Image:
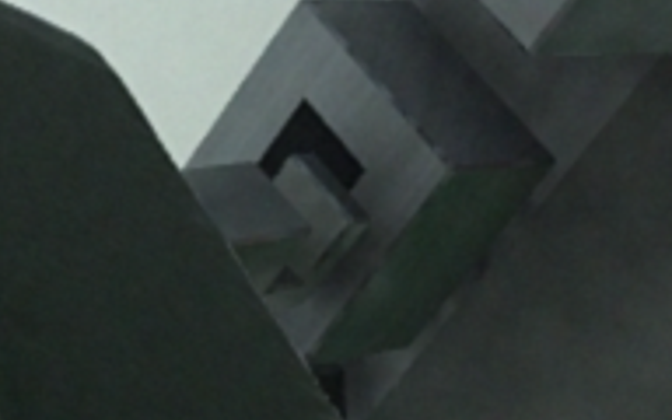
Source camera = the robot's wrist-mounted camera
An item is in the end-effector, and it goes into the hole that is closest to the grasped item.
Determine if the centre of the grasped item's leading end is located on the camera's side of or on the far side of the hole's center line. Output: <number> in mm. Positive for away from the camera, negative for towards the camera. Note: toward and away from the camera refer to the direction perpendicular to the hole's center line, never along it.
-1.4
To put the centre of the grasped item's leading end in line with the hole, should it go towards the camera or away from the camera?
Away
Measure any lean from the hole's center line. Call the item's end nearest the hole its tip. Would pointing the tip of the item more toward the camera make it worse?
No
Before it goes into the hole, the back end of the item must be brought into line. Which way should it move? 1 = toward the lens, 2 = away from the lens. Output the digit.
2
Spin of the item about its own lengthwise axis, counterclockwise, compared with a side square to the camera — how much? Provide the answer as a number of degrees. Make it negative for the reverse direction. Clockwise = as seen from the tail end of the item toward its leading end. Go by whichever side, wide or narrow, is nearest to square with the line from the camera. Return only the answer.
36
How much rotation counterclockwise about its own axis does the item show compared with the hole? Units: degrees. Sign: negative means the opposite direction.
0
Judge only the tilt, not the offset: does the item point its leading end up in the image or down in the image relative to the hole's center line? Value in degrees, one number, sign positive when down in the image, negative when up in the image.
-2
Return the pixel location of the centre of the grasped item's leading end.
(307,229)
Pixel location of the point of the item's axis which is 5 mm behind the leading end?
(263,237)
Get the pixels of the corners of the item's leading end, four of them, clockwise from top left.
(312,149), (375,218), (301,308), (242,239)
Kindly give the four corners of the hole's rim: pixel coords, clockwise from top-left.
(304,95), (367,169), (294,268), (234,192)
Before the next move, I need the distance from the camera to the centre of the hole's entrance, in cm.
12.7 cm
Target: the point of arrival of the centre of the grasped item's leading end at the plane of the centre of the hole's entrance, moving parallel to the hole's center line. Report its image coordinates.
(320,227)
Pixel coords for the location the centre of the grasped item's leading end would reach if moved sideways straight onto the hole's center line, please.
(285,182)
